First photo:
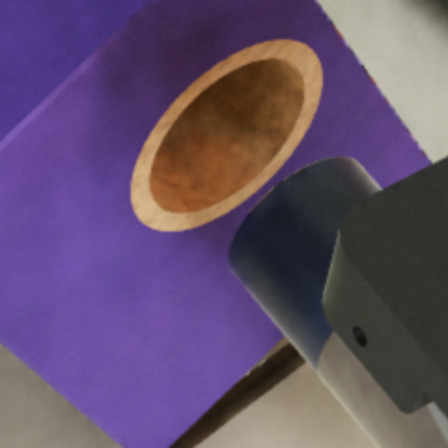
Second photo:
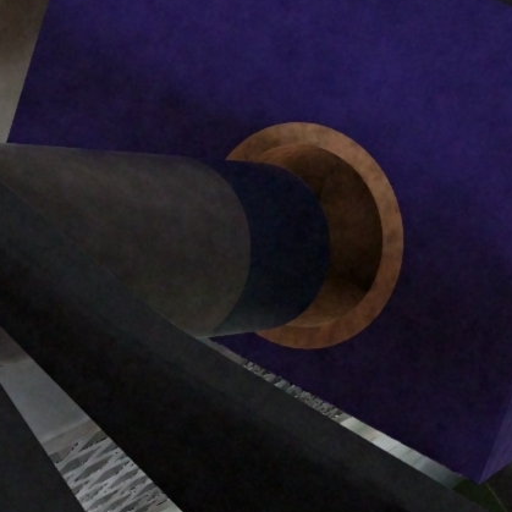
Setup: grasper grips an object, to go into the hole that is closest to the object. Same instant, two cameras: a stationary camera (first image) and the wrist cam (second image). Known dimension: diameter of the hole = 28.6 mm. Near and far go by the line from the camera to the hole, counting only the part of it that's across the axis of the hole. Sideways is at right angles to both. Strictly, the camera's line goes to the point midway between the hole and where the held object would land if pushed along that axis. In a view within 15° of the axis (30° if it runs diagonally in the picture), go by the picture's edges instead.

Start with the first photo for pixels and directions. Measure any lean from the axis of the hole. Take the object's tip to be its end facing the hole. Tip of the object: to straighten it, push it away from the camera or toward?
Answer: Away
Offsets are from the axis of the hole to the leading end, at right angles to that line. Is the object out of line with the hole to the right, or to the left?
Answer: left
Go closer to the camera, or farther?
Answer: Farther.
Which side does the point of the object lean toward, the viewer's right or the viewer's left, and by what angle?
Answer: The viewer's right, 3.9°
